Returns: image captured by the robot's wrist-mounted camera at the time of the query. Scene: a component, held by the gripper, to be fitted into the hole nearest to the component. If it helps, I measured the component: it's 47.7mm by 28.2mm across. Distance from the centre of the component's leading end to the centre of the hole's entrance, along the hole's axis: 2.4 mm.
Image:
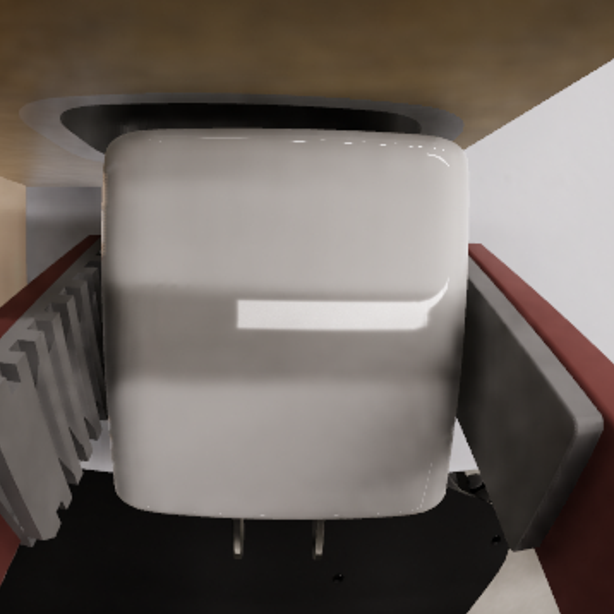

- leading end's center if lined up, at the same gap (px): (239, 154)

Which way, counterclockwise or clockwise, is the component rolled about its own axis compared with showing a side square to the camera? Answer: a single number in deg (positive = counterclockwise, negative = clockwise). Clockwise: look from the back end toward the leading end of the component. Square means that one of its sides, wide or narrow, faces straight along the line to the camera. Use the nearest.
-1
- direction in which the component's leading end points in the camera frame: [0.02, -1.00, -0.04]

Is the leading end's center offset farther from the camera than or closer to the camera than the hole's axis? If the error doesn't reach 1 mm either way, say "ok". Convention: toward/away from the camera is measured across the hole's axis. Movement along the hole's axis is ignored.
closer
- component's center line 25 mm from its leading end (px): (283, 324)
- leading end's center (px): (286, 146)
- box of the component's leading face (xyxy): [91, 127, 482, 166]

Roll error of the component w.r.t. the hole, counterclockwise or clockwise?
counterclockwise

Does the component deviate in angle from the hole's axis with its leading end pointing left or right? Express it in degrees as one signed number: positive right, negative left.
-1

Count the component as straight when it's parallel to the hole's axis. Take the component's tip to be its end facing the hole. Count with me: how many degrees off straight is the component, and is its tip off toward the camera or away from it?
4 degrees, toward the camera.

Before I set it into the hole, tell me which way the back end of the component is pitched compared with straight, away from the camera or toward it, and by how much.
Away from the camera by 4°
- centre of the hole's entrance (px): (240, 139)

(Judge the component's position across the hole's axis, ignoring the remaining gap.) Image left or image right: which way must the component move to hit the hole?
Image left

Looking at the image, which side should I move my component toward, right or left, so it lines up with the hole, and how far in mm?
Left, 6.7 mm
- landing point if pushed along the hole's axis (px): (286, 130)
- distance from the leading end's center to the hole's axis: 0.0088 m
